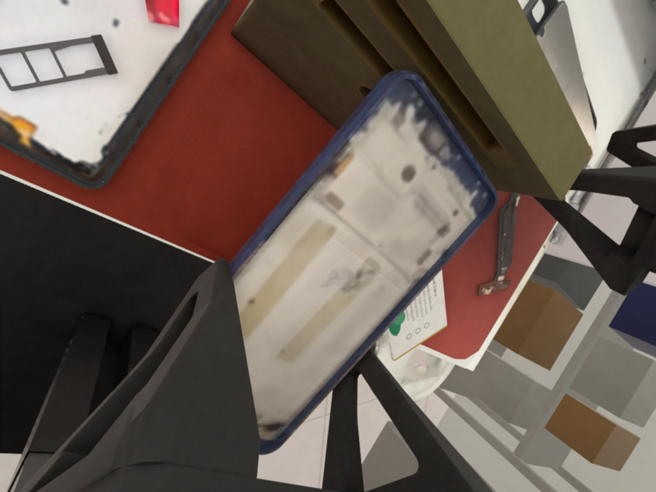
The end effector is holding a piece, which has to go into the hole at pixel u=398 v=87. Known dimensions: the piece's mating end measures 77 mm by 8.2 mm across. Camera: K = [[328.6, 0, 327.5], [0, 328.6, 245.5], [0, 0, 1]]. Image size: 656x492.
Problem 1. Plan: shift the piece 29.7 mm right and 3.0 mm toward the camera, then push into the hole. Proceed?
Not yet. That move goes the wrong way. Tilt the piece's tail end 9 deg right and 5 deg toward the camera, pivoting on its leading end. Move the piece 29.7 mm left and 3.0 mm toward the camera. Then slide it straight in.
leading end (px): [458, 139]
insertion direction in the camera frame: [0.53, -0.85, 0.00]
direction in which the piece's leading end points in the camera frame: [0.65, -0.76, -0.10]
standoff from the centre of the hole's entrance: 3.7 mm
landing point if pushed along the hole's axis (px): [463, 131]
